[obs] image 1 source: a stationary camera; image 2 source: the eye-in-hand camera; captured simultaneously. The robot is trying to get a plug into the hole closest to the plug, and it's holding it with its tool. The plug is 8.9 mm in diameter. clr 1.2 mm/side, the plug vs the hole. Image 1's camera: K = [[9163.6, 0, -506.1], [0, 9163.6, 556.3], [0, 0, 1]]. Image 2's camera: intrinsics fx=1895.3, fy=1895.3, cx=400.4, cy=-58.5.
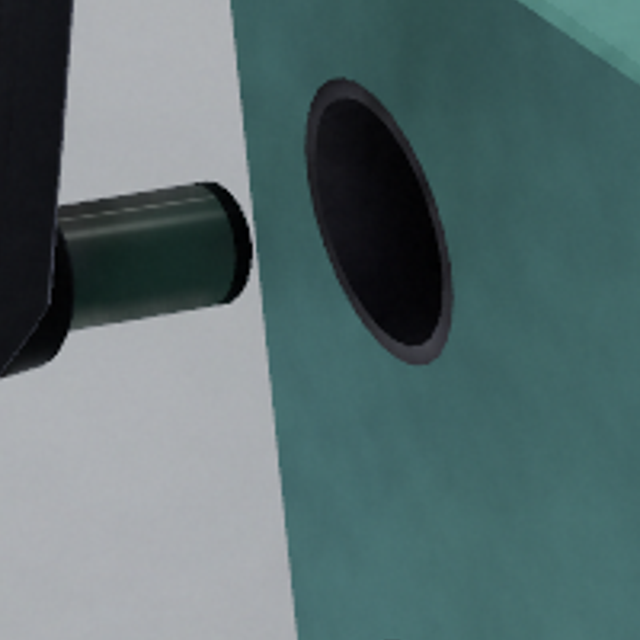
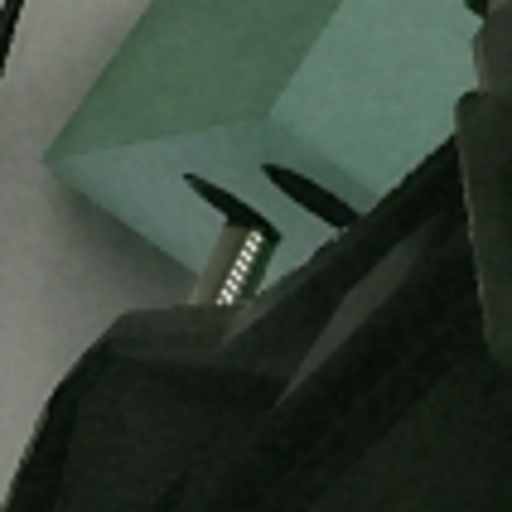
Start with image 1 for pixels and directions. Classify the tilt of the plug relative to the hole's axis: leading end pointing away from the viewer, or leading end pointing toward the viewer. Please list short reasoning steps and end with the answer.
If it were straight, the plug would be seen about 68° from end-on
It's seen about 58° from end-on
Its rear end leans 68 - 58 = 10° toward the viewer, so its leading end points away from the viewer
=> away
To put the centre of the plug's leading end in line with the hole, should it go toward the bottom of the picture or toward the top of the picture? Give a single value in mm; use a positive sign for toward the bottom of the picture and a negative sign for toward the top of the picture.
1.3
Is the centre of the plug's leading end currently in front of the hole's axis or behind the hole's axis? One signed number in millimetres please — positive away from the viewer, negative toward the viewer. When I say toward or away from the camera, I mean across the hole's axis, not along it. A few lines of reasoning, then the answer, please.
Image 1: leading end at (222, 241), hole at (378, 222)
Image 2: leading end at (253, 229), hole at (319, 202)
Let g be the gap along the axis, d the offset away from image 1's camera, and s the offset downward in image 1
s ≈ -1.3 mm
In image 1 it looks 6.7 mm out along the axis: 0.92 g + 0.4 d = 6.7
In image 2 it looks -3.9 mm across the axis (right is positive): -0.97 d + 0.25 s = -3.9
Solving: g = 5.7 mm, d = 3.7 mm
=> 3.7
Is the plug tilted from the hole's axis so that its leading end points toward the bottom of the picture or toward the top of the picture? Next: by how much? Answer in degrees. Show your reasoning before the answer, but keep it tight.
Leading end at (222, 241)
10 mm back along its center line: (29, 274)
If it were straight, that would be at (20, 309)
The difference has a component of 29.9 px toward the top of the picture
At about 22.99 px/mm, that's 29.9 / 22.99 = 1.3 mm
Its rear end leans asin(1.3 / 10) = 7° that way, so its leading end points toward the bottom of the picture
=> 7° down
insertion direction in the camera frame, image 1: [0.90, -0.30, 0.30]
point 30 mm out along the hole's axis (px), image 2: (144, 476)
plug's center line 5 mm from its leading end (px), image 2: (232, 275)
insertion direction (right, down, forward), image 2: [0.52, -0.79, 0.34]
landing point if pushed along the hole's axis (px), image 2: (285, 179)
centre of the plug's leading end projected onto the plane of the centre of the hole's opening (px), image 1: (337, 203)
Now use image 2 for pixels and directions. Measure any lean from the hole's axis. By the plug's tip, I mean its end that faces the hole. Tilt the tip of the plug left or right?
Right
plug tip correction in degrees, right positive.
8
